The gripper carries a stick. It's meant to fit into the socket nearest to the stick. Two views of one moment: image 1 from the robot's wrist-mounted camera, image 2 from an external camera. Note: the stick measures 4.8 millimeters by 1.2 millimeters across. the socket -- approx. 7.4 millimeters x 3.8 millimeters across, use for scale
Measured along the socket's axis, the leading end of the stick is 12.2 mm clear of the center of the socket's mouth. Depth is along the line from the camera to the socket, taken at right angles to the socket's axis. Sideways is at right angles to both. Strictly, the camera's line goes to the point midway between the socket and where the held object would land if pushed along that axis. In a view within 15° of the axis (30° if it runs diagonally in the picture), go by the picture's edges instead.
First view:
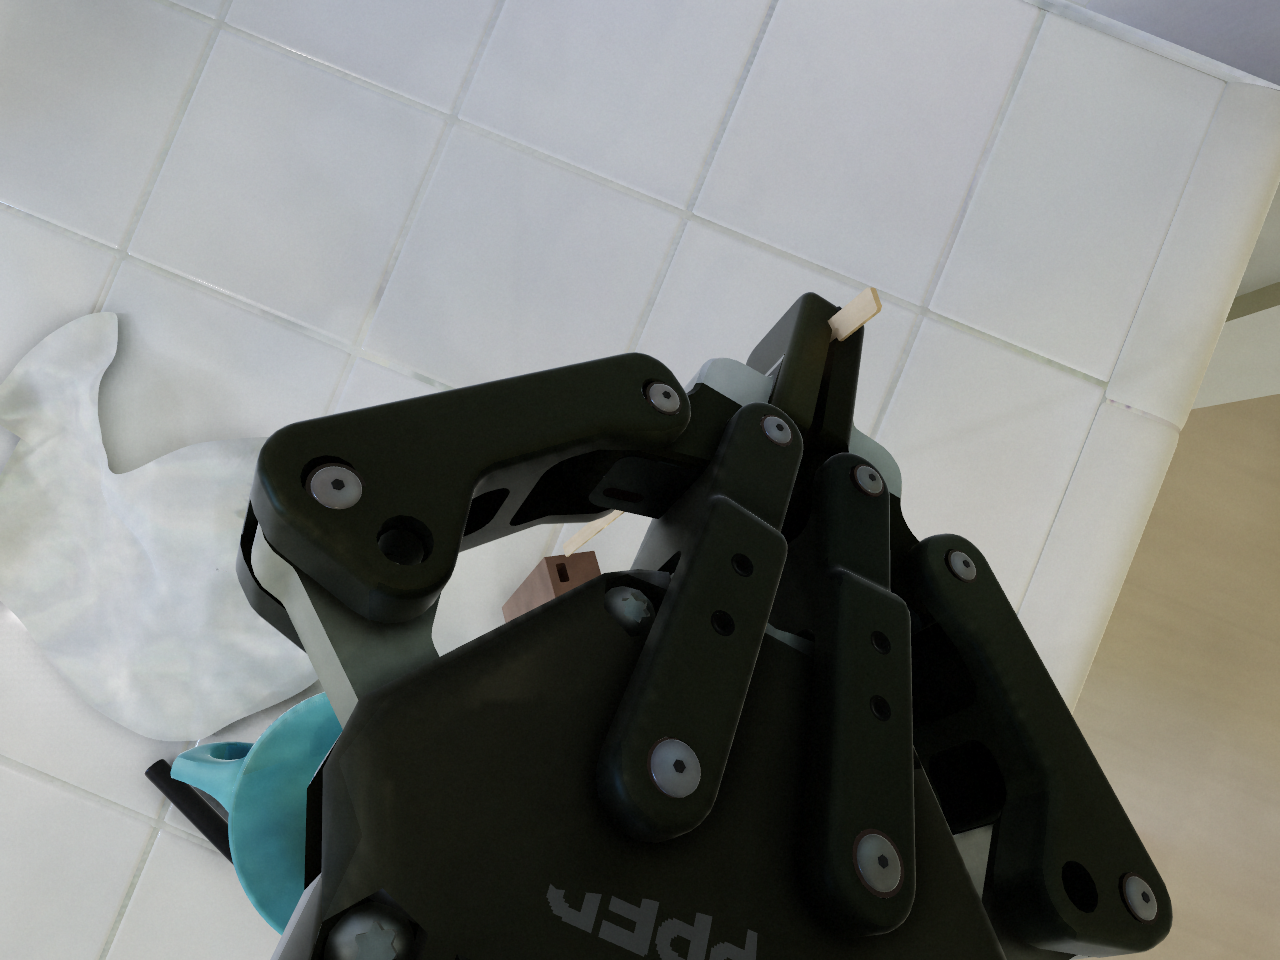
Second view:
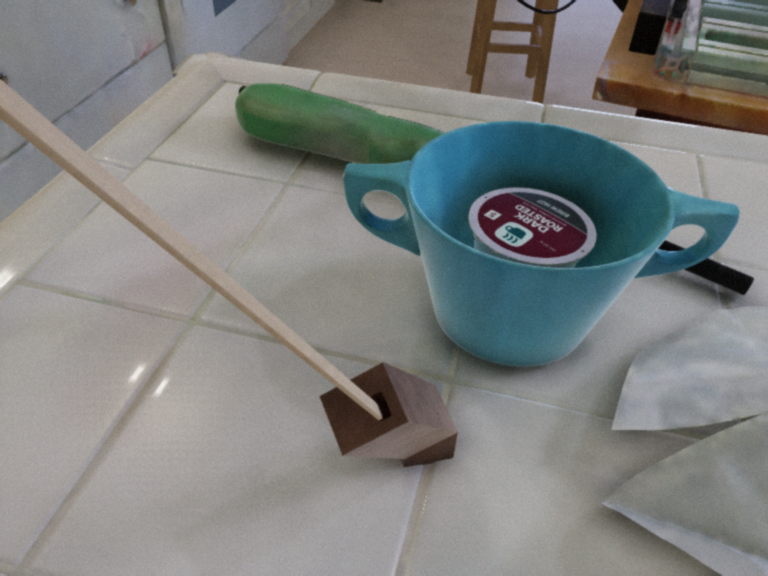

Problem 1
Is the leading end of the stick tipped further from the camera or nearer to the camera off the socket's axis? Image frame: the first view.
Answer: Further
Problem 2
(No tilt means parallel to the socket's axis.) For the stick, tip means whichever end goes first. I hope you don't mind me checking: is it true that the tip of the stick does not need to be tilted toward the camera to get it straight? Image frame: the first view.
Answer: No
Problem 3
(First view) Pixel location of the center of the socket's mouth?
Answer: (562, 572)
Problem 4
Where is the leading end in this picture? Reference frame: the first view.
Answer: (565, 550)
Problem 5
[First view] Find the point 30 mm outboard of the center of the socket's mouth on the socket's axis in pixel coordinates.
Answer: (593, 539)
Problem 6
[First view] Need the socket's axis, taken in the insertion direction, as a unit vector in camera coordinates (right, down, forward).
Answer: [-0.42, 0.46, 0.78]
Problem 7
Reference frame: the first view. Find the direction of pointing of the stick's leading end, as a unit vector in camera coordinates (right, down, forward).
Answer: [-0.37, 0.31, 0.88]
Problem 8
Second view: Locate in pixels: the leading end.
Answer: (377, 411)
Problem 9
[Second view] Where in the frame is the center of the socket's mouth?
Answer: (380, 406)
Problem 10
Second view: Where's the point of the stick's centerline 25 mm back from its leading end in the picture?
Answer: (340, 380)
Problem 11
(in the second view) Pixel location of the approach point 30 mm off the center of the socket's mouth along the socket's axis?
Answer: (334, 394)
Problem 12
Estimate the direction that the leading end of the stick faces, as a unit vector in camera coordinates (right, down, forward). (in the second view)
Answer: [0.31, 0.43, 0.85]
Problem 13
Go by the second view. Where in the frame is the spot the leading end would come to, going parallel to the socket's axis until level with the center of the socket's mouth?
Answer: (393, 415)
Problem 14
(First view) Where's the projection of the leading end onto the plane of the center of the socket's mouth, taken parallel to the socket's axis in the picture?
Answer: (553, 563)
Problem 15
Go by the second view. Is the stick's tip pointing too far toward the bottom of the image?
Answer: Yes
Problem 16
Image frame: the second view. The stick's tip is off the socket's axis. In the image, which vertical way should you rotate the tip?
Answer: Up
